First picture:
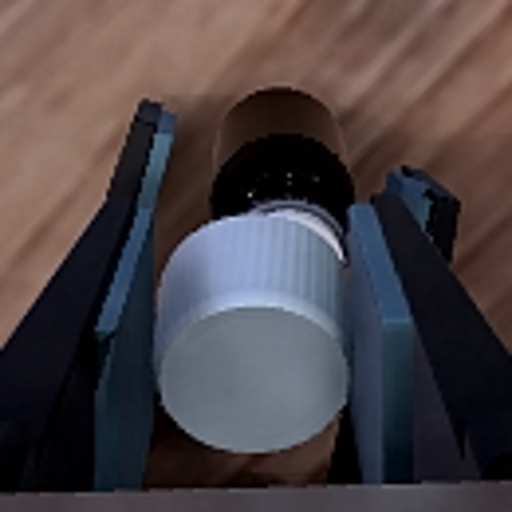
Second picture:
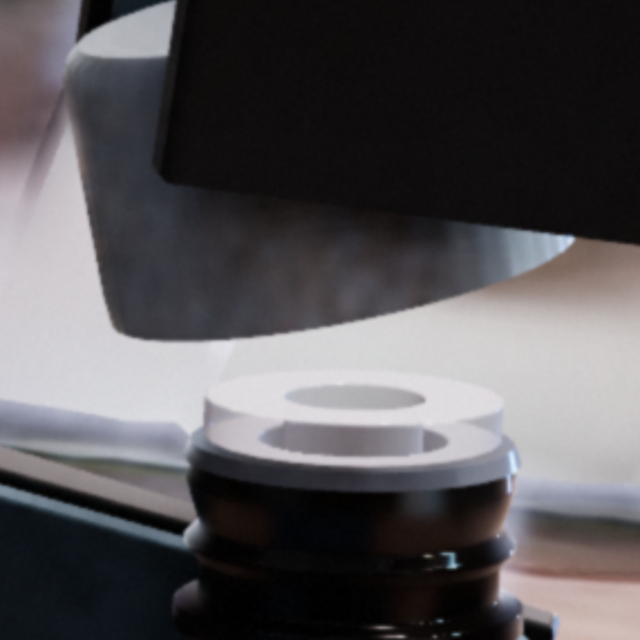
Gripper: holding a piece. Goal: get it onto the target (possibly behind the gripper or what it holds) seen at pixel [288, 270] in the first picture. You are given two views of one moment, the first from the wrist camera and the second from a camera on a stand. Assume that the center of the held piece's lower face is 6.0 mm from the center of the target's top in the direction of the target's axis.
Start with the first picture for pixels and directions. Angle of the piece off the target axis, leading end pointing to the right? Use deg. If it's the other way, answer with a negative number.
+1

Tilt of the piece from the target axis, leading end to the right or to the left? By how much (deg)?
1 deg right

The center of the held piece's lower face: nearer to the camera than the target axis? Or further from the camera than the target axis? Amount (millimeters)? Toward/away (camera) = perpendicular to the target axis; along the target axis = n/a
0.2 mm nearer

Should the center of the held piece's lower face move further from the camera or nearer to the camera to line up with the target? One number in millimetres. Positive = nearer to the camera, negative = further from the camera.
-0.2

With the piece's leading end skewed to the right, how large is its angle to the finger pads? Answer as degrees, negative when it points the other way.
0

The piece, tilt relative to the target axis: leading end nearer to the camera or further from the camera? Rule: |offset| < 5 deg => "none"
nearer

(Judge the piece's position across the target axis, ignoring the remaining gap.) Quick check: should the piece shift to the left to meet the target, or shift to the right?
It should shift to the right.

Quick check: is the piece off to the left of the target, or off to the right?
It's off to the left.
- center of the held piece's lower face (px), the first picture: [254, 292]
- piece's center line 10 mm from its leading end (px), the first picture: [254, 345]
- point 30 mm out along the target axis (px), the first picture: [297, 395]
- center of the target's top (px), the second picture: [354, 396]
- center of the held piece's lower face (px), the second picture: [343, 276]
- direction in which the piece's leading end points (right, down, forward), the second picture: [0.18, 0.96, 0.22]
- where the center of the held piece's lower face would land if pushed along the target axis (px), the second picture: [340, 380]
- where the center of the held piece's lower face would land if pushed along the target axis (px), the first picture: [254, 271]

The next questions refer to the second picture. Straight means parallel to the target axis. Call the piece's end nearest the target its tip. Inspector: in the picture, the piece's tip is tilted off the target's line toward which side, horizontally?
Right

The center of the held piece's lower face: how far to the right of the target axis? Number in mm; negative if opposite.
-0.8
